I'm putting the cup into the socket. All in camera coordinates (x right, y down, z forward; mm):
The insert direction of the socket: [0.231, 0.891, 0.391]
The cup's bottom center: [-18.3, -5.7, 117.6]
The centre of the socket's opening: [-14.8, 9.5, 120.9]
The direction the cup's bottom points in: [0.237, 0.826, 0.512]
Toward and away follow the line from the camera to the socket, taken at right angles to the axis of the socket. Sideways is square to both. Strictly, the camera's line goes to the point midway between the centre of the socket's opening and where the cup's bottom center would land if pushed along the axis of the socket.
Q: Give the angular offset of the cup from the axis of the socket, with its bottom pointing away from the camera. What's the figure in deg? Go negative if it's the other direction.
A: 8
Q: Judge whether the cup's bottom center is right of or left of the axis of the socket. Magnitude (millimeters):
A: Right, 0.9 mm
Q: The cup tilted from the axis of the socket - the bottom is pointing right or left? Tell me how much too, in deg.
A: Right, 2°
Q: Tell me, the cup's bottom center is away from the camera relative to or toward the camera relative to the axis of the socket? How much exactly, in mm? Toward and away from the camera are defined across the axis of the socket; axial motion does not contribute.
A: Away, 2.9 mm
